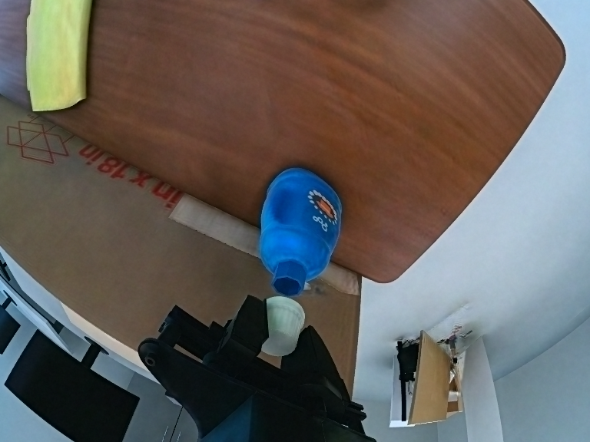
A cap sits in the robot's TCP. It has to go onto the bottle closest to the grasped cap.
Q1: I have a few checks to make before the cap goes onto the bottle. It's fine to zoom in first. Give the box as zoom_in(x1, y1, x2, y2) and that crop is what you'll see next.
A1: zoom_in(220, 230, 370, 380)
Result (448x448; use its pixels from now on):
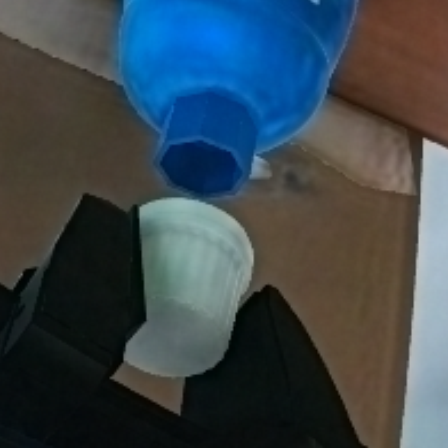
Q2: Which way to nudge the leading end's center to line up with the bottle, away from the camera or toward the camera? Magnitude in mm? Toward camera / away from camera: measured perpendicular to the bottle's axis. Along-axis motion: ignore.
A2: Away, 1.9 mm
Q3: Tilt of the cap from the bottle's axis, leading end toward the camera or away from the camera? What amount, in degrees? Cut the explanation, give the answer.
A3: Away, 15 degrees
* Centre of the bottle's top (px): [201, 168]
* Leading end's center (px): [184, 249]
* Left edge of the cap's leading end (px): [117, 234]
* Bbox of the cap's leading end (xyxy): [117, 195, 253, 297]
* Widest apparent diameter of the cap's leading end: 137 px
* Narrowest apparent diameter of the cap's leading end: 100 px
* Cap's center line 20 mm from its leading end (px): [169, 325]
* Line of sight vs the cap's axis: 42 degrees
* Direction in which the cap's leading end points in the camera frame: [0.09, -0.36, 0.93]
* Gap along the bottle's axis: 21.8 mm
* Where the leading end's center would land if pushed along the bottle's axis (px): [204, 163]
